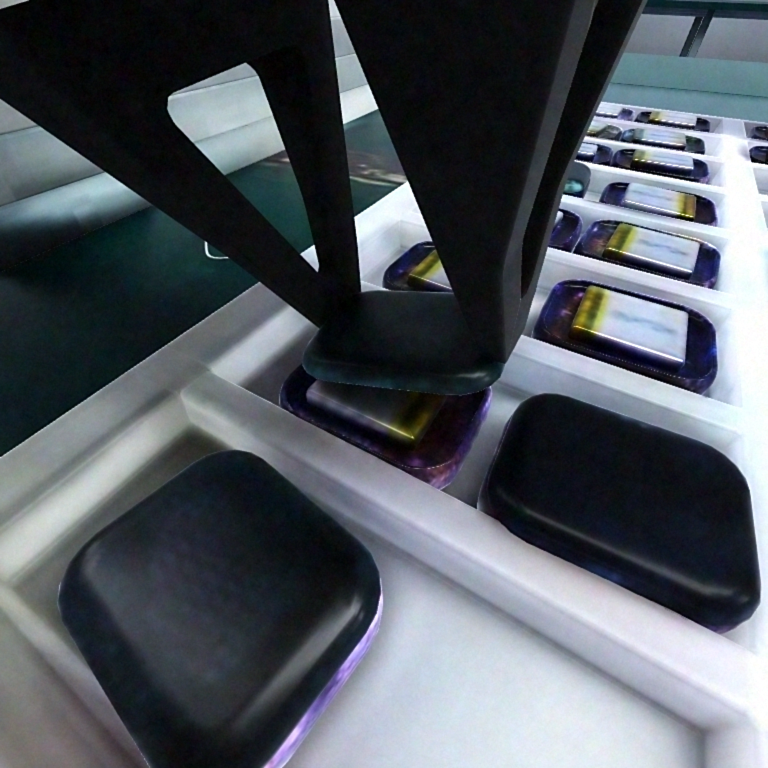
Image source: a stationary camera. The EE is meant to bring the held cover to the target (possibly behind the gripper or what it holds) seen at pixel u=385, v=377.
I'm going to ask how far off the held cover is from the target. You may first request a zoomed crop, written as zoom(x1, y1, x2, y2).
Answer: zoom(230, 200, 570, 540)
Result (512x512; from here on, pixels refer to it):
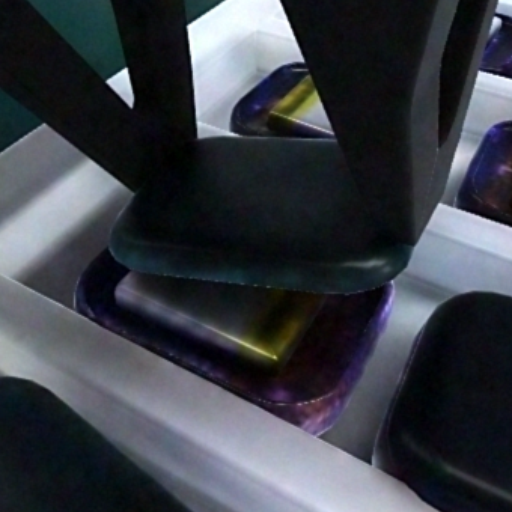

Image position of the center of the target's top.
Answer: [233, 267]

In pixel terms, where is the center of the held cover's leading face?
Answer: [268, 207]

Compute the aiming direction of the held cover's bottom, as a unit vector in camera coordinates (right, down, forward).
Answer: [0.12, 0.77, 0.62]

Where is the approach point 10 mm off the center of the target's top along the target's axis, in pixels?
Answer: [234, 220]

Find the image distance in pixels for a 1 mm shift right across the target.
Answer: 6.2

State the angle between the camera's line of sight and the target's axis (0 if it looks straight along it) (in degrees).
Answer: 45

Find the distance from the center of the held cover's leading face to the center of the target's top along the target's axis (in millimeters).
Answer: 7.4

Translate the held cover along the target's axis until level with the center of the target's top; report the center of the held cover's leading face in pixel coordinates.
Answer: [266, 241]

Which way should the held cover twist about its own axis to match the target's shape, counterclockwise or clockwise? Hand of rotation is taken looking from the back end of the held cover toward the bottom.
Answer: clockwise

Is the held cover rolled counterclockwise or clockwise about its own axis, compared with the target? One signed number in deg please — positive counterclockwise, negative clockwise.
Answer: 12

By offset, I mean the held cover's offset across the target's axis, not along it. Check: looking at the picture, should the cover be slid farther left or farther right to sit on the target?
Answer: Farther left

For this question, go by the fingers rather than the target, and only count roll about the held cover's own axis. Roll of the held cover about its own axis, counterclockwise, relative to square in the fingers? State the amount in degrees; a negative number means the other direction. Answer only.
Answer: 15

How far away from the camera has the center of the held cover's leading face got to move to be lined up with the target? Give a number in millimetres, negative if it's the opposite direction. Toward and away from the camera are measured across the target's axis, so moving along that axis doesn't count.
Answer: -6.7

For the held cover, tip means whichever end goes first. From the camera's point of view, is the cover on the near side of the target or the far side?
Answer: The far side.

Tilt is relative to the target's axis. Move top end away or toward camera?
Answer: toward

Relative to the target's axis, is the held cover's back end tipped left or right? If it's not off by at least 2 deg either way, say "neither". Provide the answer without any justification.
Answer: left

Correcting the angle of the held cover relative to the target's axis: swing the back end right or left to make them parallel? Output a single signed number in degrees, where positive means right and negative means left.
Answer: 8

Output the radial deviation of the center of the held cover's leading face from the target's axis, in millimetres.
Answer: 8.5

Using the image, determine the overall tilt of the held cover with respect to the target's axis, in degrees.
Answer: 10
